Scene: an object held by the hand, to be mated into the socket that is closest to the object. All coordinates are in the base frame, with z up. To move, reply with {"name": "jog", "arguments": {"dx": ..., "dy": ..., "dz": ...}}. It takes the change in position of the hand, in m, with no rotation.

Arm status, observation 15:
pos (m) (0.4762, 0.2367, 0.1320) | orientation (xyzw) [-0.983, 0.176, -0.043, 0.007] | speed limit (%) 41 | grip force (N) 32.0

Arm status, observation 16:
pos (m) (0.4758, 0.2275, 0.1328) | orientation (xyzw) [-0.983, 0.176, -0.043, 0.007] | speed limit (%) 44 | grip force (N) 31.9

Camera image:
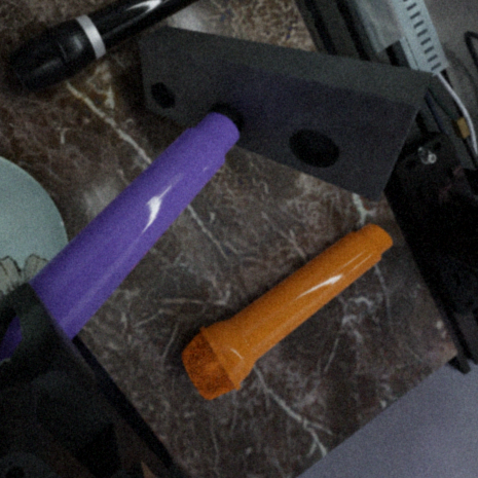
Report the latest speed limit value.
44%
